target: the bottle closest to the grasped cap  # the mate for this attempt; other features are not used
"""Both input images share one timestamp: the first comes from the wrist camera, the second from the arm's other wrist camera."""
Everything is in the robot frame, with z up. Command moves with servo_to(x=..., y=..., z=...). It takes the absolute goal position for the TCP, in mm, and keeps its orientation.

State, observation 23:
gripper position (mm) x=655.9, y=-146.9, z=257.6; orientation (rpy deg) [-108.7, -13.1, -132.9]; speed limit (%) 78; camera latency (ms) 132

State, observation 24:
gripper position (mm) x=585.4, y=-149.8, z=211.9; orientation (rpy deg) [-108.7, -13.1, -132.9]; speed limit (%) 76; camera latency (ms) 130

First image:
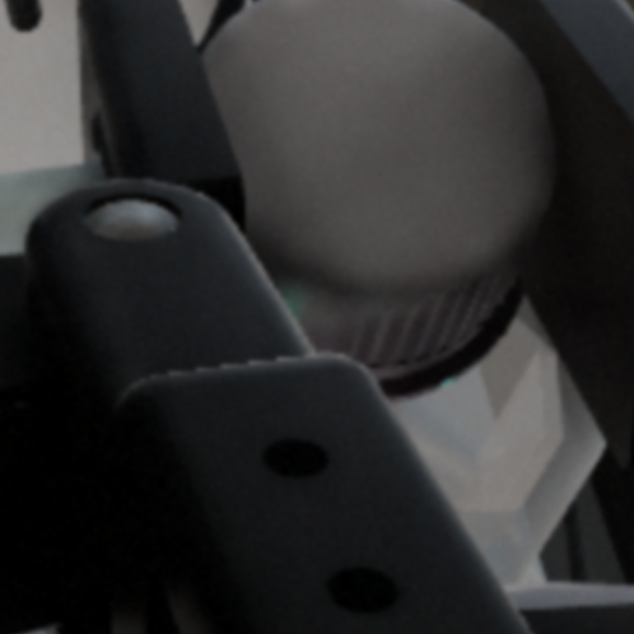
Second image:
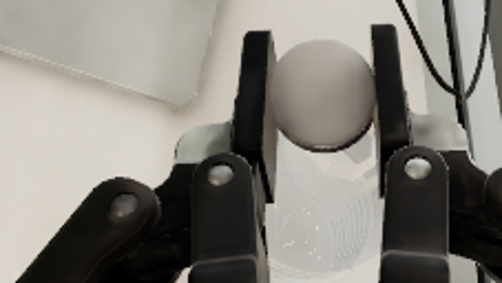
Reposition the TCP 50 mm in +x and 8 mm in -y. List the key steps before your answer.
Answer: Now at x=585.4, y=-149.8, z=211.9
Move by x=50.0, y=-8.0, z=0.0
x: 585.4 + 50.0 = 635.4
y: -149.8 - 8.0 = -157.8
z: 211.9 + 0.0 = 211.9
So: servo_to(x=635.4, y=-157.8, z=211.9)
